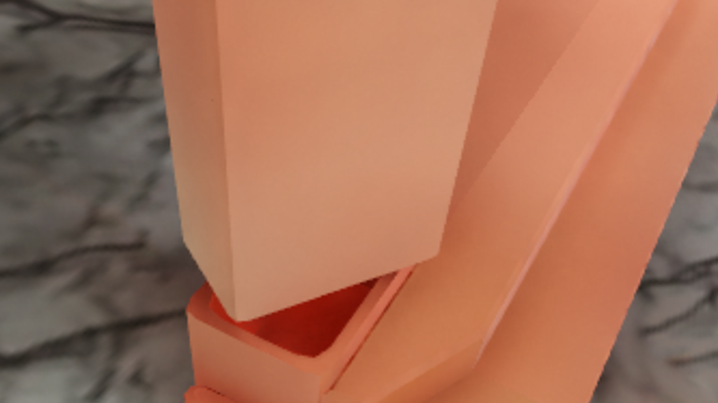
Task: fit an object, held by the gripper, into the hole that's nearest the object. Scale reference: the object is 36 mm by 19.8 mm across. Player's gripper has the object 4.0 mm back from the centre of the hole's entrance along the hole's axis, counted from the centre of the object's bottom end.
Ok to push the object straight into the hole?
No. Twist the object 33° anticlockwise, as seen from its upper end. Move the object 0.7 mm to the right. Then slide it straight in.
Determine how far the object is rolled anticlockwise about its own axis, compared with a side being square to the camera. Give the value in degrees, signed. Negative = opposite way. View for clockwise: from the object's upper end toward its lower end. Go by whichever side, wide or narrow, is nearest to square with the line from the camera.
30
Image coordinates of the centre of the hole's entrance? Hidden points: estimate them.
(318, 260)
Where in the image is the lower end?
(315, 243)
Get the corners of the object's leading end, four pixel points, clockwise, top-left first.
(177, 231), (383, 175), (442, 254), (234, 325)
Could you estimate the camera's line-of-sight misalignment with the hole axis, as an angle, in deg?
41°
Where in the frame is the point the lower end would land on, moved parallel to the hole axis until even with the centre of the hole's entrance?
(314, 259)
